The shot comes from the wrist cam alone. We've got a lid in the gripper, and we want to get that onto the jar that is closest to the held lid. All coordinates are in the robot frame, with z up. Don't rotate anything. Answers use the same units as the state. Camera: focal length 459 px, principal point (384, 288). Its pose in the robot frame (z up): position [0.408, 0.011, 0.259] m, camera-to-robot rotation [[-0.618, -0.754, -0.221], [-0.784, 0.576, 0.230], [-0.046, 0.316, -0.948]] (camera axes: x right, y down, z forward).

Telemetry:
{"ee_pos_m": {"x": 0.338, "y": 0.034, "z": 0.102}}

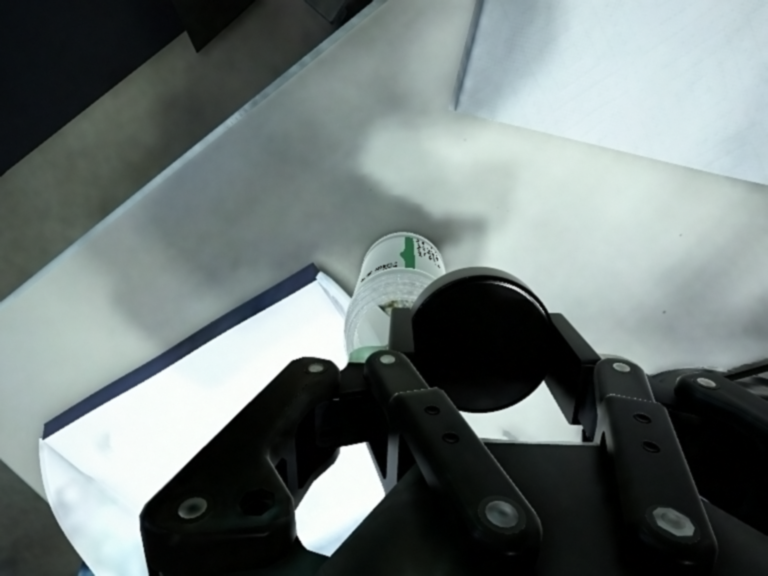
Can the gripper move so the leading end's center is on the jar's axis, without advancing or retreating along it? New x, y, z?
{"x": 0.348, "y": 0.060, "z": 0.102}
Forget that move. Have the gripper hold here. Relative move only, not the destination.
{"x": 0.000, "y": 0.000, "z": 0.000}
